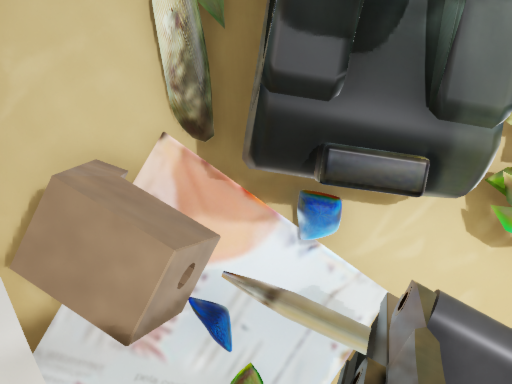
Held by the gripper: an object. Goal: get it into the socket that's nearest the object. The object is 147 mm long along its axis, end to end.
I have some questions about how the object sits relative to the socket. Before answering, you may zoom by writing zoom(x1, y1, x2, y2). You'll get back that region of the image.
zoom(130, 200, 300, 370)
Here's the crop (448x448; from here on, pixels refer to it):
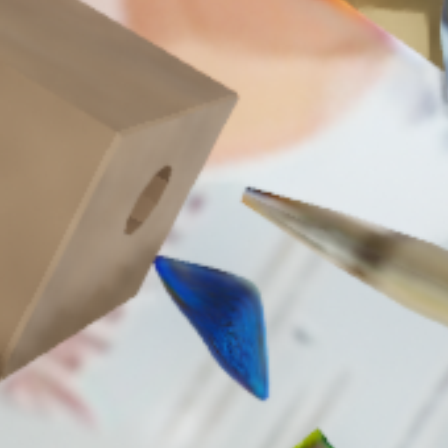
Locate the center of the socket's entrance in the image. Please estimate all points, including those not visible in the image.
(148, 200)
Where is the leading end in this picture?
(243, 193)
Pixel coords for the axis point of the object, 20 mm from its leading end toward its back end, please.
(397, 265)
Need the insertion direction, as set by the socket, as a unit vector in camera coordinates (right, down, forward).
[-0.85, -0.48, 0.21]
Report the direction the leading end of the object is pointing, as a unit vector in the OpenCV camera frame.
[-0.90, -0.43, -0.02]
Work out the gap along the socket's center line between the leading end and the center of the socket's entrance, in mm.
7.6 mm
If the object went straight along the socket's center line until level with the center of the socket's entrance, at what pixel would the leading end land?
(189, 160)
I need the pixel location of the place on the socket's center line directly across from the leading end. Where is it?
(205, 235)
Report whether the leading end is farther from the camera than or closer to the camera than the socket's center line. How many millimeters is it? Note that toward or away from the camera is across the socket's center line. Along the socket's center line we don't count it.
farther, 6.9 mm
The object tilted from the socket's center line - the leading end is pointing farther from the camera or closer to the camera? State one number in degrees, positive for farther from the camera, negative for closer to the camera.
-12.2
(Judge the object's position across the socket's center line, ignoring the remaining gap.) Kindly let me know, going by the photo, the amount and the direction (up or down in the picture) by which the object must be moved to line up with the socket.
Down, 6.2 mm
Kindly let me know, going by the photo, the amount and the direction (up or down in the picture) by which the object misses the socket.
Up, 6.2 mm
